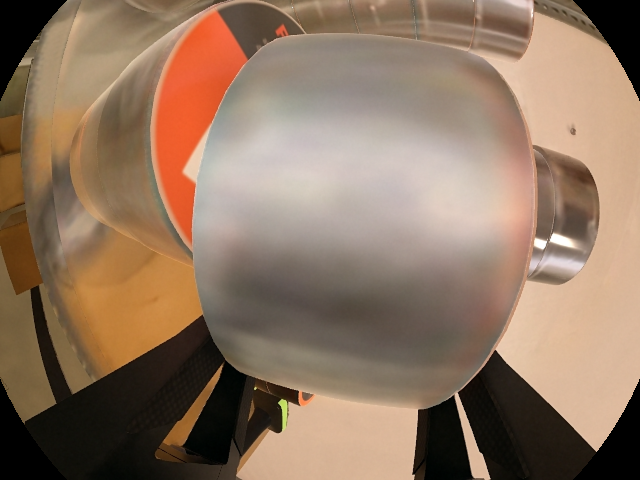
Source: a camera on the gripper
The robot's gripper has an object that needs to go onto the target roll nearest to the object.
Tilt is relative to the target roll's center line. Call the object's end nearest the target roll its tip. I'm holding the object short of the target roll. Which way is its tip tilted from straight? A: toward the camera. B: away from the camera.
A
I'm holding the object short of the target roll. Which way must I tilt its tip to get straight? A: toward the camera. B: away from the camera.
B
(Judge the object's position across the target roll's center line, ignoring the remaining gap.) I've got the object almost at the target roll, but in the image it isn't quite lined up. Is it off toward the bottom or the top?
bottom
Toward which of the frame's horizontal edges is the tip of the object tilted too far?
Toward the top edge
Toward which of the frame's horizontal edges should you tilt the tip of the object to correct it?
Toward the bottom edge
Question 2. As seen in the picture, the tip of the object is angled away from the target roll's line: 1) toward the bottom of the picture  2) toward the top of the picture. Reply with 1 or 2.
2
